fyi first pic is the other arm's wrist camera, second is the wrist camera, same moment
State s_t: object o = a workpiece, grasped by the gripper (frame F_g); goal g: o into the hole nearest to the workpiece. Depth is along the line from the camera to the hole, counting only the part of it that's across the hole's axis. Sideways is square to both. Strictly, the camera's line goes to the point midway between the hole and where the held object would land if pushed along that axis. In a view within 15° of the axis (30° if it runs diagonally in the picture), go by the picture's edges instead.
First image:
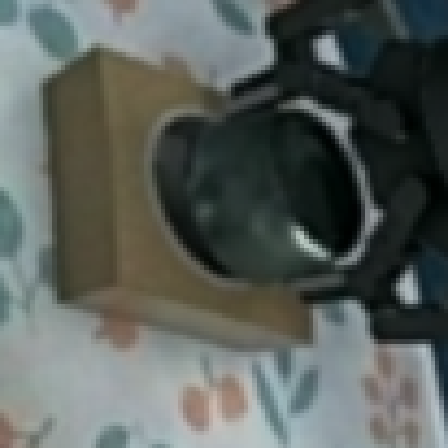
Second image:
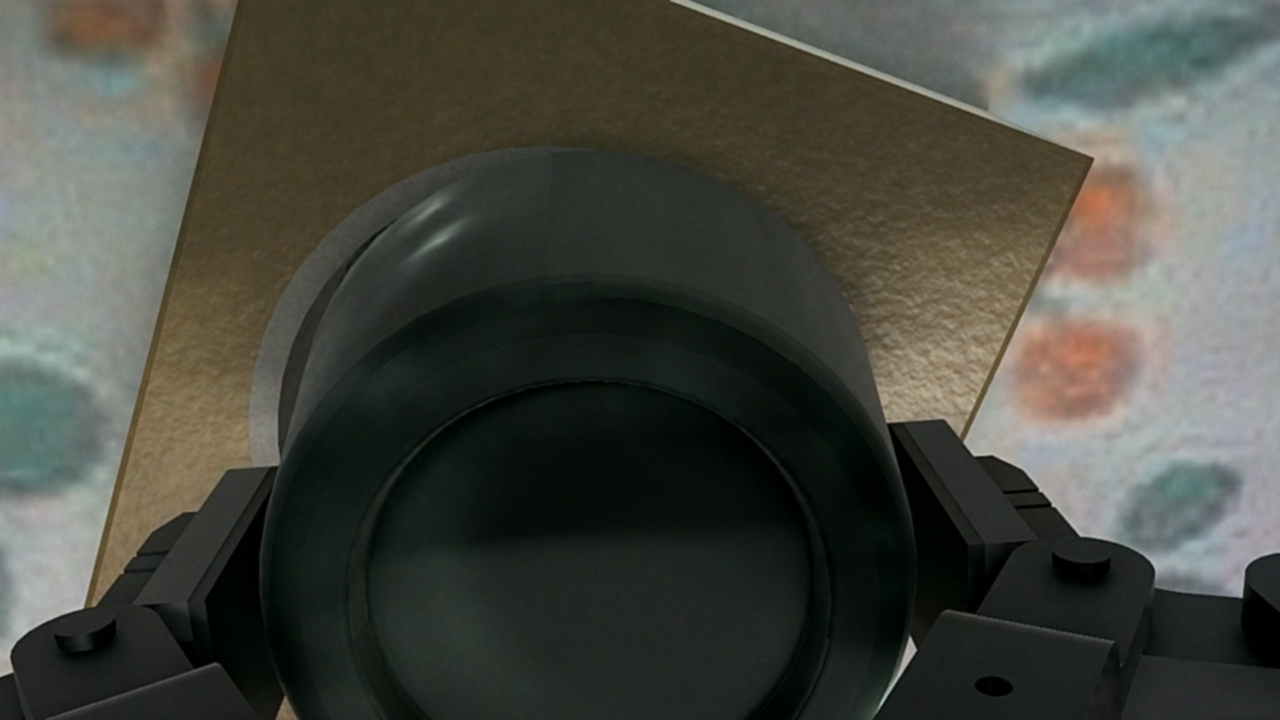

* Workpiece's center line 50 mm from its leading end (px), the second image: (591, 612)
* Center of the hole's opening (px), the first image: (217, 196)

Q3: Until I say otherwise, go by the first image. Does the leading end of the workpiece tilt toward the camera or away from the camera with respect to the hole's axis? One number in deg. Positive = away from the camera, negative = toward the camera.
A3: -2

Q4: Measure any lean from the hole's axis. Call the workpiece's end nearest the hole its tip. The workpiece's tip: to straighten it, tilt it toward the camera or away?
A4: Away, by 2°.
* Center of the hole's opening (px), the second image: (551, 446)
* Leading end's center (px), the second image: (590, 439)
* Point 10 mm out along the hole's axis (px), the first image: (230, 191)
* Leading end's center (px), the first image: (245, 202)
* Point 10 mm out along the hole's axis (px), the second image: (547, 473)

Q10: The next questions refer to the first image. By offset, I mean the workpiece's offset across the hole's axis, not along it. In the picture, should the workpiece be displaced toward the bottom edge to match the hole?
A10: No

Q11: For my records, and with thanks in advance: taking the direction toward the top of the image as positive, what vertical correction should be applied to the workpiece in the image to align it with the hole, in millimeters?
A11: +6.7 mm
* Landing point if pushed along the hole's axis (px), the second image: (592, 409)

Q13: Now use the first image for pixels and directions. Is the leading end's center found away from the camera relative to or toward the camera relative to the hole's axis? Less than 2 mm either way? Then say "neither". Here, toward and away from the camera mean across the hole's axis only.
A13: Away

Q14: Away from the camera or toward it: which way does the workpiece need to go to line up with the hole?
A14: toward
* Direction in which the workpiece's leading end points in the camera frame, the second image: [-0.04, -0.28, 0.96]

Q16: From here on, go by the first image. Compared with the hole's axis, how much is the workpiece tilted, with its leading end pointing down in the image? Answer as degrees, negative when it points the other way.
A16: -1
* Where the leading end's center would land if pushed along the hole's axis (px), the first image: (229, 208)
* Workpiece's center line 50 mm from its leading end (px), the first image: (322, 180)
